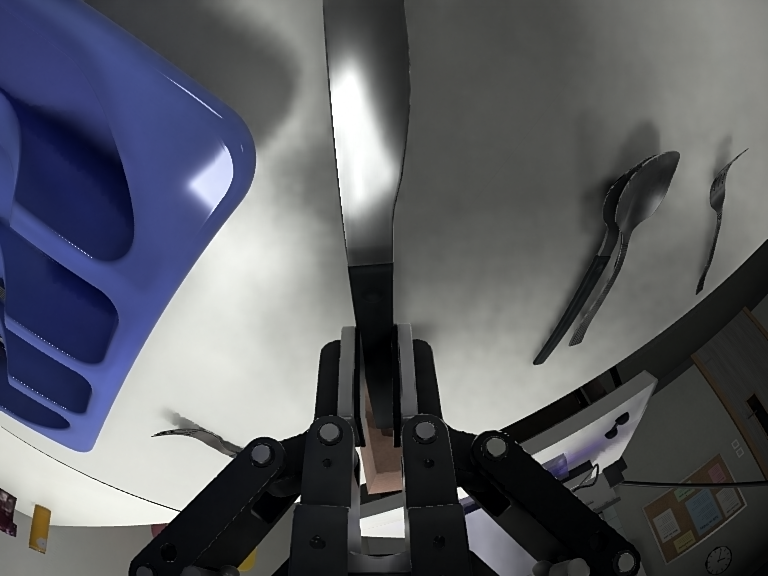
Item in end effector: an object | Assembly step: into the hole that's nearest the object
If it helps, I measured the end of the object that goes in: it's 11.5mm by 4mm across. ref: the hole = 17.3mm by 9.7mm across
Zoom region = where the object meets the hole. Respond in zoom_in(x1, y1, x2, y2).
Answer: zoom_in(320, 380, 430, 490)
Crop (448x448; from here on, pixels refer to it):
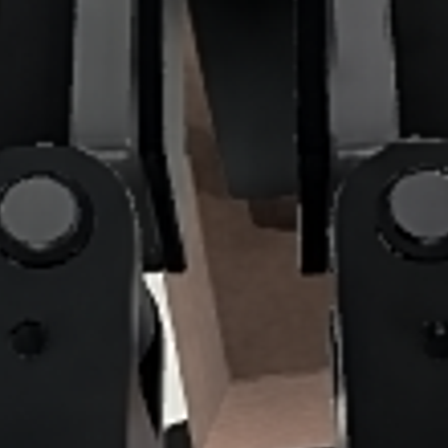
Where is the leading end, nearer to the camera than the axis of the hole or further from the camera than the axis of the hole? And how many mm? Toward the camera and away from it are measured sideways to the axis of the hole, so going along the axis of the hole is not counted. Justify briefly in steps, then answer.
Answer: Leading end at [264, 190], hole at [310, 198]
Gap along the axis ≈ 3.1 mm
Pushed straight in, it lands at [261, 200]
Its miss has a component of 18.0 px nearer to the camera
Scale that way ≈ 6.34 px/mm
Offset = 18.0 / 6.34 = 2.8 mm
So: Nearer, 2.8 mm
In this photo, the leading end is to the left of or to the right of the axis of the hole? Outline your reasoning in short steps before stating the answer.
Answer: Leading end at [264, 190], hole at [310, 198]
Gap along the axis ≈ 3.1 mm
Pushed straight in, it lands at [261, 200]
Its miss has a component of 45.0 px to the left
Scale that way ≈ 7.39 px/mm
Offset = 45.0 / 7.39 = 6.1 mm
So: Left
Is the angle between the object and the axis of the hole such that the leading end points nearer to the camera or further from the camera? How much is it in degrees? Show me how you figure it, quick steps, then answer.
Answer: Leading end at [264, 190]
30 mm back along its center line: [256, 87]
If it were straight, that would be at [304, 72]
The difference has a component of 27.2 px nearer to the camera
At about 7.13 px/mm, that's 27.2 / 7.13 = 3.8 mm
Its rear end leans asin(3.8 / 30) = 7° that way, so its leading end points further from the camera
So: Further, 7°
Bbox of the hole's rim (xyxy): [243, 162, 374, 231]
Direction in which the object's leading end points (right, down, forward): [0.04, 0.73, 0.68]
